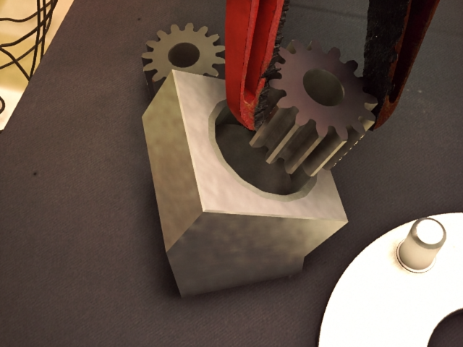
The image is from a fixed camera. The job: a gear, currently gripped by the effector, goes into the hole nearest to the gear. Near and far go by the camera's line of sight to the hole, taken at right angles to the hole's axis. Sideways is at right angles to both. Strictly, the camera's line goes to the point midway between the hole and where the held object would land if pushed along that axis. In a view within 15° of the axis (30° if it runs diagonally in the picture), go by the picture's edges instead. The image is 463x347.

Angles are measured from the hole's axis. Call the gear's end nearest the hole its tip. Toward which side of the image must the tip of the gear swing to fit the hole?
Left
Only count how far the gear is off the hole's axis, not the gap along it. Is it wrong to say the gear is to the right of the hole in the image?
No
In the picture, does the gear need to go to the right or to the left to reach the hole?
It needs to go to the left.
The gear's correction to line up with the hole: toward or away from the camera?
Toward
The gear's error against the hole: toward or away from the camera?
Away
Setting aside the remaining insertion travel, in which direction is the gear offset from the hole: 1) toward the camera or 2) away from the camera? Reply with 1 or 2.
2
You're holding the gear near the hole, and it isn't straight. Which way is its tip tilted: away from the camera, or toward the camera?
away
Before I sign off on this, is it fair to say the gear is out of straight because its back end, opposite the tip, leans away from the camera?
No
